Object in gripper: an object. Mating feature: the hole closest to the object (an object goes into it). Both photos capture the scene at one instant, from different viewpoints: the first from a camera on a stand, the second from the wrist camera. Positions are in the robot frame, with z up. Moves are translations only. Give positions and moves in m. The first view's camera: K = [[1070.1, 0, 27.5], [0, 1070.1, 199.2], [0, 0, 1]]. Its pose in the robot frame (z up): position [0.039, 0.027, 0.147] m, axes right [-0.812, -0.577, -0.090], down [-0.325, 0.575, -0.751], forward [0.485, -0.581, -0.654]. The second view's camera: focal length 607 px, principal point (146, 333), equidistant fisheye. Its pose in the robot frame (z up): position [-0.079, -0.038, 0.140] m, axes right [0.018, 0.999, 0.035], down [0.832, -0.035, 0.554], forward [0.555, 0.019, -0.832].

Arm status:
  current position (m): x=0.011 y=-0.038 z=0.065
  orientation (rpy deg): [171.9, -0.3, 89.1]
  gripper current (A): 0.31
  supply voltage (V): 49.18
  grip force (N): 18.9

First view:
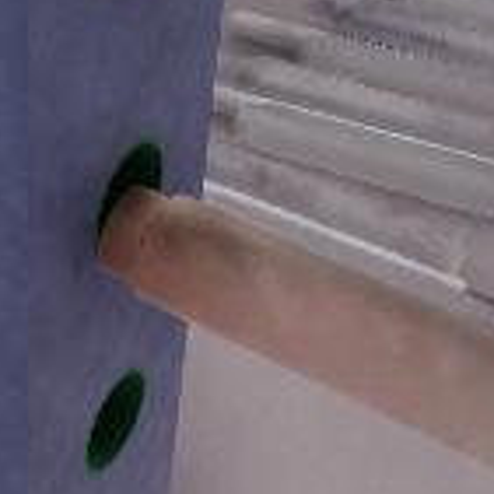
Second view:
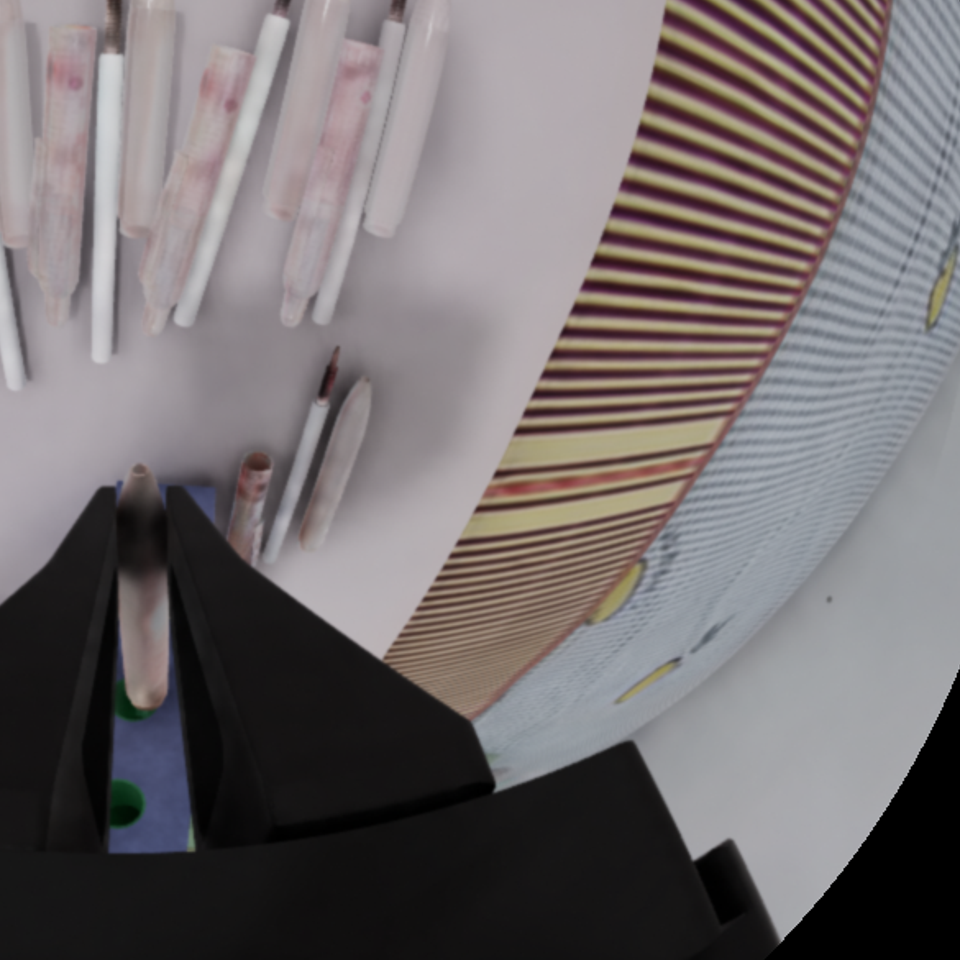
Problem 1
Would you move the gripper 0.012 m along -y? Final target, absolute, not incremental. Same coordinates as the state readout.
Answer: x=0.011 y=-0.050 z=0.065

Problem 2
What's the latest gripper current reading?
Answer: 0.31 A

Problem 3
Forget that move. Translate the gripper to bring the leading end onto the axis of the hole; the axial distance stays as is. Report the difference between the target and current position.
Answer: x=0.000 y=-0.004 z=0.000
